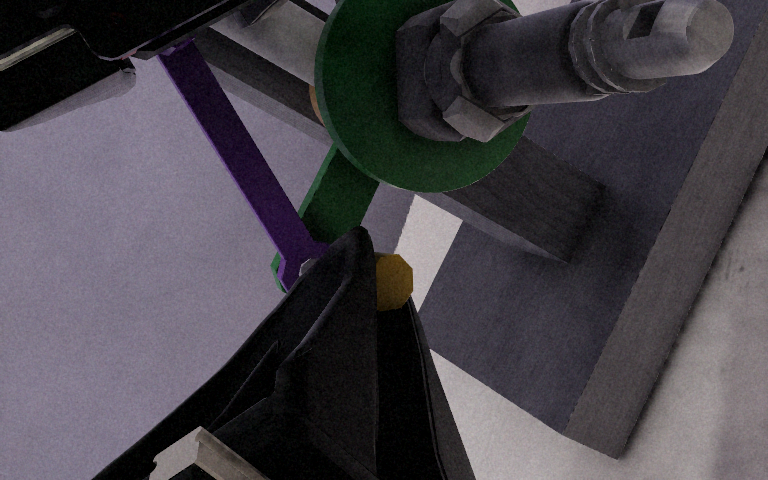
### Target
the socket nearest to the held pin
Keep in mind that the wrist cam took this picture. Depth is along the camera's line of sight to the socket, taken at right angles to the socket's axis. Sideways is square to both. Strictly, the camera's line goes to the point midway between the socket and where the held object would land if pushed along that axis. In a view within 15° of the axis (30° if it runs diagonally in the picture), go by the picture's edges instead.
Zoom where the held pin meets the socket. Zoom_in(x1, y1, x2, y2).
zoom_in(250, 240, 370, 360)
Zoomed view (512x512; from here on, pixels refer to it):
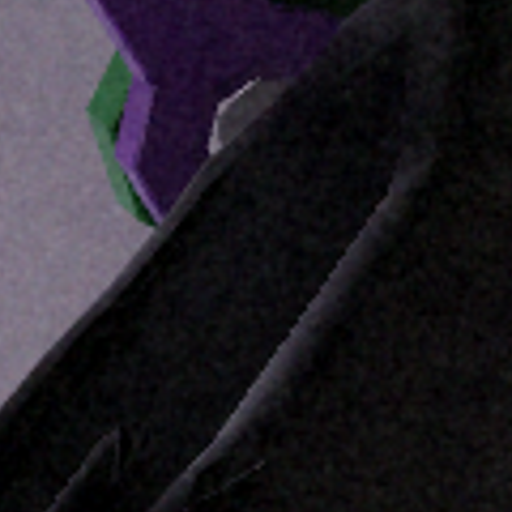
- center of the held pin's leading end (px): (233,125)
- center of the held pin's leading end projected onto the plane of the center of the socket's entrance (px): (217,116)
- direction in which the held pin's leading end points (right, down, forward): [-0.56, -0.04, 0.83]
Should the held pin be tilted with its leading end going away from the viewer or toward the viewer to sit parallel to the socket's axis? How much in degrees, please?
Hard to tell from this view: somewhere between 9° toward and 23° away. A closer look or another angle would help.
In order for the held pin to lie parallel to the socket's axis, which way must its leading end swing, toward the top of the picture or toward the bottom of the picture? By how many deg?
Can't tell exactly from this view: somewhere between 37° up and 5° up. I'd look again from closer, or from another side.
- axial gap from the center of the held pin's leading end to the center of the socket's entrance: 4.0 mm
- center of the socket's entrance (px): (271,140)
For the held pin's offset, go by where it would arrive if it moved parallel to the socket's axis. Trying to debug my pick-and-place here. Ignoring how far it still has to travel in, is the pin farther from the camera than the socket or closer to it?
Closer
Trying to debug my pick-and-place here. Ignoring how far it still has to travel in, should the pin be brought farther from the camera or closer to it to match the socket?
Farther
